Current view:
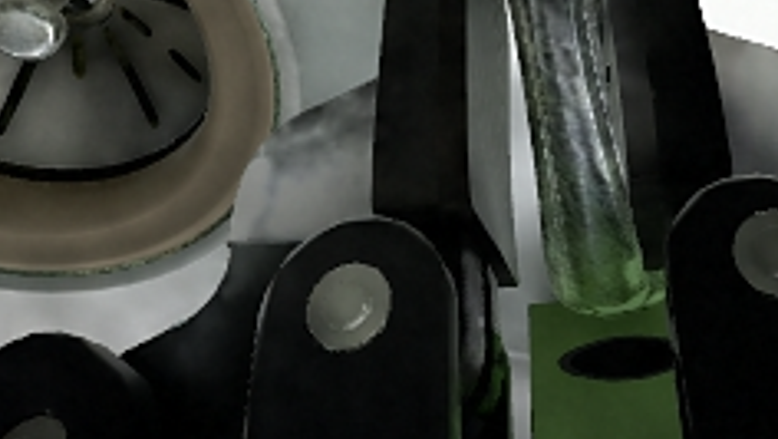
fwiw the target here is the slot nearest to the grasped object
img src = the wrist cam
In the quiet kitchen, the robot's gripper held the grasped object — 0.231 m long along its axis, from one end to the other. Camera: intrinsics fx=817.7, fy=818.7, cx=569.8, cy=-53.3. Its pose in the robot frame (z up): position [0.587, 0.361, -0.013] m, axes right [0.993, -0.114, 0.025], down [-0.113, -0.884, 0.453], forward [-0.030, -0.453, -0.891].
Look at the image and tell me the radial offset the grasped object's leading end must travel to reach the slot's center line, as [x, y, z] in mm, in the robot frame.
[0.9, -1.0, 2.9]

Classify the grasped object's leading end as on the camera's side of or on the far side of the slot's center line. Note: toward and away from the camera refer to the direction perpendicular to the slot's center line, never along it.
far side

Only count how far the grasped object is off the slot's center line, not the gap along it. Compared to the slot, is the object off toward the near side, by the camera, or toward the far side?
Toward the far side, 3.1 mm.

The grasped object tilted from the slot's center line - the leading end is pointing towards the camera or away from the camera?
towards

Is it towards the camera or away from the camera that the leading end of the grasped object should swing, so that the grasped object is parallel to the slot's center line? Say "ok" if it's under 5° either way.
ok

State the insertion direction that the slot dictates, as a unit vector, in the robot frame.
[0.00, -0.95, -0.31]

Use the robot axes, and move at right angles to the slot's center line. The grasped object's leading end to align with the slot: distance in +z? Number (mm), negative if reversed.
+2.9
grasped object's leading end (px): (617, 311)
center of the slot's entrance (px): (628, 357)
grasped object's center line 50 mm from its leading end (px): (589, 163)
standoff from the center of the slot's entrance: 15.9 mm
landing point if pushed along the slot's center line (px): (622, 341)
